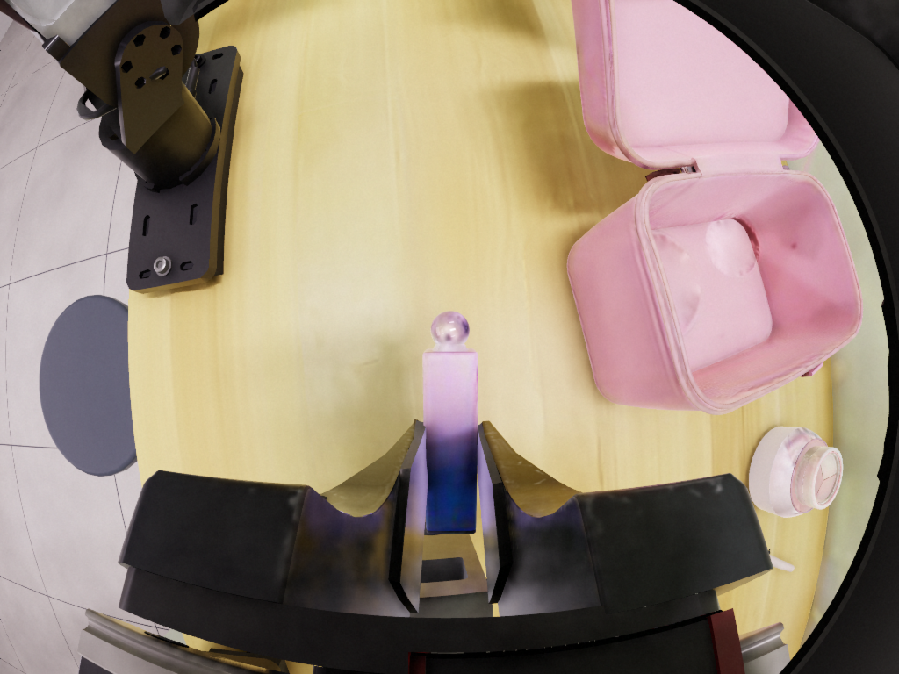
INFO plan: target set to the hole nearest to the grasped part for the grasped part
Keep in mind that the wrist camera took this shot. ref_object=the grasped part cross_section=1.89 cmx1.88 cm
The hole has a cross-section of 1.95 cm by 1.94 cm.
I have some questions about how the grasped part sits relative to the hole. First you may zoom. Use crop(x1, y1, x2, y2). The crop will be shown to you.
crop(280, 320, 580, 620)
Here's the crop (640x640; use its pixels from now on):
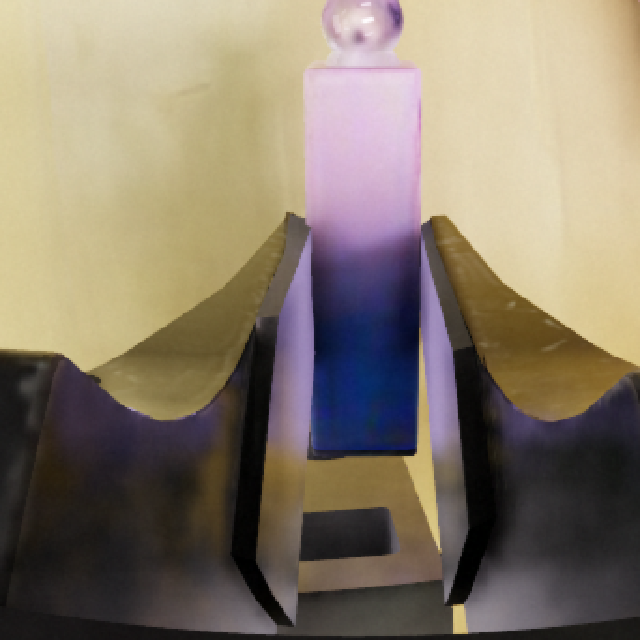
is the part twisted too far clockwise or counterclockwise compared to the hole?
clockwise
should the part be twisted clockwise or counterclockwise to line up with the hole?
counterclockwise
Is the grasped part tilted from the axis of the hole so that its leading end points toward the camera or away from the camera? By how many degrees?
Away, 7.9°
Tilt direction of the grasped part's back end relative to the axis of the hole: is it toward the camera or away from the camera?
Toward
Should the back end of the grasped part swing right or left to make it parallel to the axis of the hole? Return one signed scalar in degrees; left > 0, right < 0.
2.8
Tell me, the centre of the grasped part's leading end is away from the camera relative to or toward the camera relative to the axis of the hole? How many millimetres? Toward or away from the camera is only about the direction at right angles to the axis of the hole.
Away, 13.5 mm
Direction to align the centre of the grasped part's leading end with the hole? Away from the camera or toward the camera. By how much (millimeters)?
Toward, 13.5 mm
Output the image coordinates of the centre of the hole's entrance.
[339, 533]
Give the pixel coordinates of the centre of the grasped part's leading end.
[364, 433]
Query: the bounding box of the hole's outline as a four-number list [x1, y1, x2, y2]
[282, 506, 402, 562]
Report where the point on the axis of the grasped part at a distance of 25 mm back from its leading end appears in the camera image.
[363, 310]
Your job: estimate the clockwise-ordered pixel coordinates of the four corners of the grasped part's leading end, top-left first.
[316, 411], [412, 411], [417, 457], [311, 457]
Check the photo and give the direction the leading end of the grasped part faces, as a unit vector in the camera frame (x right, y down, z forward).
[0.01, 1.00, 0.04]
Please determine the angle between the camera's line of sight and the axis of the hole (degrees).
63.1°
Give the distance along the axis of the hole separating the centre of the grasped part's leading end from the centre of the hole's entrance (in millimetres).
14.0 mm
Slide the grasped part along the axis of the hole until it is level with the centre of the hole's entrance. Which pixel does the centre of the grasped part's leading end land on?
[369, 500]
